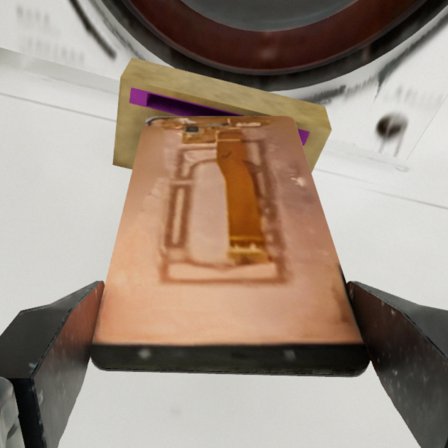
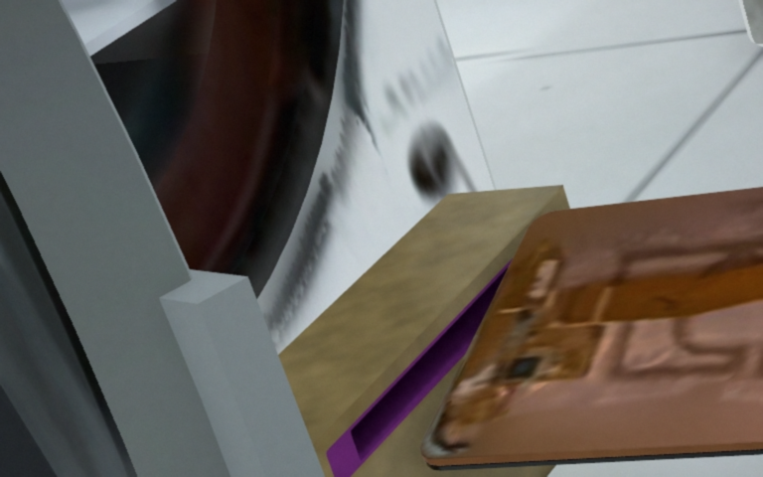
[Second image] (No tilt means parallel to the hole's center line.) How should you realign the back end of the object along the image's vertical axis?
Tilt it down
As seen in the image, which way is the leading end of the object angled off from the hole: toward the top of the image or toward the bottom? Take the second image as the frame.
bottom
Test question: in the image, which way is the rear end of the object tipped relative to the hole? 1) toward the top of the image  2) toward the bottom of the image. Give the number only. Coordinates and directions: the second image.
1
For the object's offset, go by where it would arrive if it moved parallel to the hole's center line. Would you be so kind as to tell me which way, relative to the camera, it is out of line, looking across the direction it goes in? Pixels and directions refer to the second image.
Toward the camera
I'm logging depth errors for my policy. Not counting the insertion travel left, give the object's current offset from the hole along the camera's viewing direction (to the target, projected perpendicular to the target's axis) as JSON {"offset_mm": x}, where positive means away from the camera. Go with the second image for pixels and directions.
{"offset_mm": -2}
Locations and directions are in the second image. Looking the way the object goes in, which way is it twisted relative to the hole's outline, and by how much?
Counterclockwise, 12°
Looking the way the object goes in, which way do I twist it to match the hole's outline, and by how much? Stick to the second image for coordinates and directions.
Clockwise, 12°
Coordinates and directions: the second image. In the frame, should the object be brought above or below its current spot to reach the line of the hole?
Below
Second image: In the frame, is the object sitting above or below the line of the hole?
Above
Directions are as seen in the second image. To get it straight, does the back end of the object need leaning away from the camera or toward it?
Toward the camera
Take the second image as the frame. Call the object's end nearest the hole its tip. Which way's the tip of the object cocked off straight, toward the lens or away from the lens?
Toward
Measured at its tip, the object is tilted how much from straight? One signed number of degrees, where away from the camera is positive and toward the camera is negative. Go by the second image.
-3°
